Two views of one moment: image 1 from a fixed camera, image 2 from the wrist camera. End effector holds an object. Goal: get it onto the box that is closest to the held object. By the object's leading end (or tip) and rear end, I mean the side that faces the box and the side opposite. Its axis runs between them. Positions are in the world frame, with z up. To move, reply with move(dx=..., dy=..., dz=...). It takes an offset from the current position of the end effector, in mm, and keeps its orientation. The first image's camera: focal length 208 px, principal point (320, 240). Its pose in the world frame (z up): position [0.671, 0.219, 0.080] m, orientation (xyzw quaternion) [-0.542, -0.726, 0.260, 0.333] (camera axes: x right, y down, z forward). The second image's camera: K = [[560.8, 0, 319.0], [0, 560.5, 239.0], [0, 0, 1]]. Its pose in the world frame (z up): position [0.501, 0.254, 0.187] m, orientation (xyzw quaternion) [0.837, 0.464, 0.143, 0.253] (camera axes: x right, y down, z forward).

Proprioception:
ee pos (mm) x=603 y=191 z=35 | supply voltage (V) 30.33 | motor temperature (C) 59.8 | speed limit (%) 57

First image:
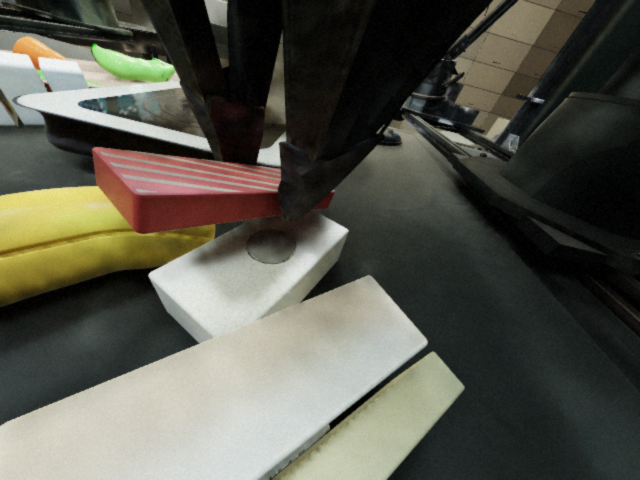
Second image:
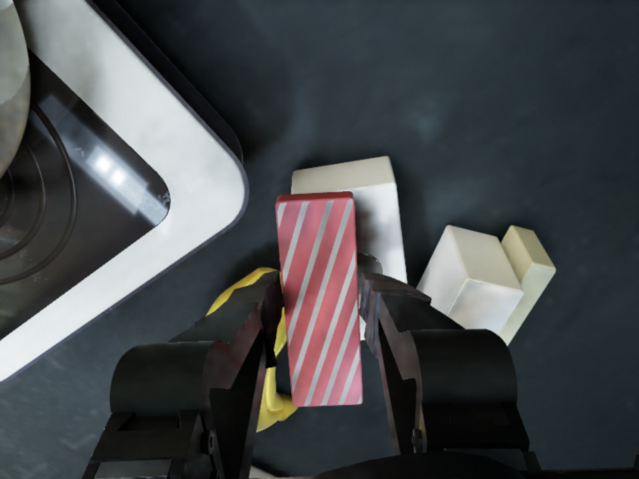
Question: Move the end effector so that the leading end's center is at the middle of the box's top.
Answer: move(dx=7, dy=11, dz=-13)
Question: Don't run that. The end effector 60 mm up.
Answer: move(dx=0, dy=0, dz=60)
